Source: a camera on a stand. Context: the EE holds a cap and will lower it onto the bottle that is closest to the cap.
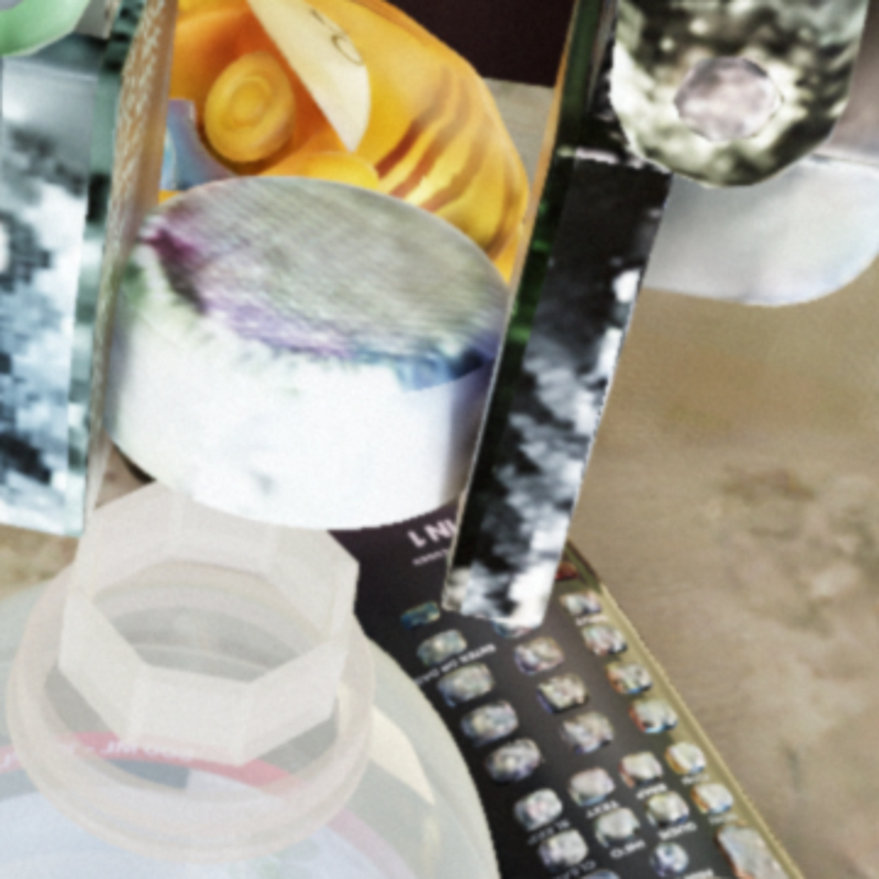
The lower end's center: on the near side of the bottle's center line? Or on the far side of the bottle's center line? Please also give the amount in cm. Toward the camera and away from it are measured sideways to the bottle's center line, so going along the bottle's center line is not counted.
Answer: far side, 0.33 cm
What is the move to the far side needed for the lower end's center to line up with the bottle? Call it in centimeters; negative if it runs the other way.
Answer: -0.33
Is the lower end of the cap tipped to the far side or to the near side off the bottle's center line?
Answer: near side
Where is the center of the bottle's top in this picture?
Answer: [214, 581]
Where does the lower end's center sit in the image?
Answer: [292, 409]
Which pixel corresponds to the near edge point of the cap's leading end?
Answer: [270, 525]
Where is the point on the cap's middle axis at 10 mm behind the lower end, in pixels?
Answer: [316, 279]
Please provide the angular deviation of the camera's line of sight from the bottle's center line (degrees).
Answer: 42°
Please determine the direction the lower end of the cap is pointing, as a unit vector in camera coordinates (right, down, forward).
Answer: [-0.11, 0.73, 0.67]
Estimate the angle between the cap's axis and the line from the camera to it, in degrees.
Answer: 57°
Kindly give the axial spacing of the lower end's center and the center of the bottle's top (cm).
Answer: 1.47 cm
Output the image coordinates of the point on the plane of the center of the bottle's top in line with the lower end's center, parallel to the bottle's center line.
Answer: [261, 556]
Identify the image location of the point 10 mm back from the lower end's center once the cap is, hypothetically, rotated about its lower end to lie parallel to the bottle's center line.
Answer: [316, 296]
